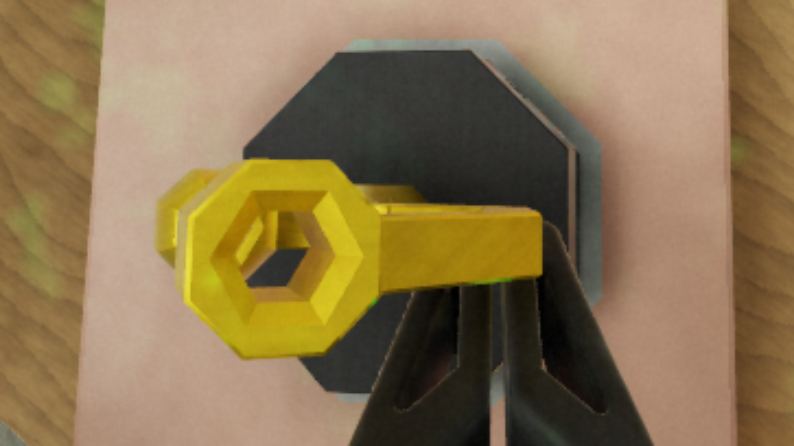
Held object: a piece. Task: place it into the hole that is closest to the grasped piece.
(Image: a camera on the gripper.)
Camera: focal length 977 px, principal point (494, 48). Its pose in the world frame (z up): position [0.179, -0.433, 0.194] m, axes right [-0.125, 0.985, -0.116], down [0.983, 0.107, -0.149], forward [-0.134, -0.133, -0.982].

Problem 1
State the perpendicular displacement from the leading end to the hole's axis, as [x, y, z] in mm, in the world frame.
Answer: [0.1, -0.3, 0.0]
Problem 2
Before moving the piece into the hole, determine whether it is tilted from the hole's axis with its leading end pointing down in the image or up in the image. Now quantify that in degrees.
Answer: 0°
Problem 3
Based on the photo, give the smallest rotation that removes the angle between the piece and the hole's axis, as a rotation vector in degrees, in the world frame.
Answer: [-4, -1, 0]
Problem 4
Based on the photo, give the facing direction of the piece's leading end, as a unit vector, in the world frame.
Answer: [-0.02, 0.08, -1.00]
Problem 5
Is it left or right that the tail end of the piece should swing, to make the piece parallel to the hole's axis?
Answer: Right
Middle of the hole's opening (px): (420, 216)
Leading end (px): (418, 216)
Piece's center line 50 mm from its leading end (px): (276, 231)
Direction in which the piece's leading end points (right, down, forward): [0.19, 0.14, 0.97]
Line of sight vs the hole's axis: 11°
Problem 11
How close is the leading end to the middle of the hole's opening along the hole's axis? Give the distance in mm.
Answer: Can't tell exactly when looking along the axis: roughly 0 to 15 mm. A side view would settle it.
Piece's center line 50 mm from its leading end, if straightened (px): (315, 227)
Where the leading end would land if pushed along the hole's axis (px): (422, 216)
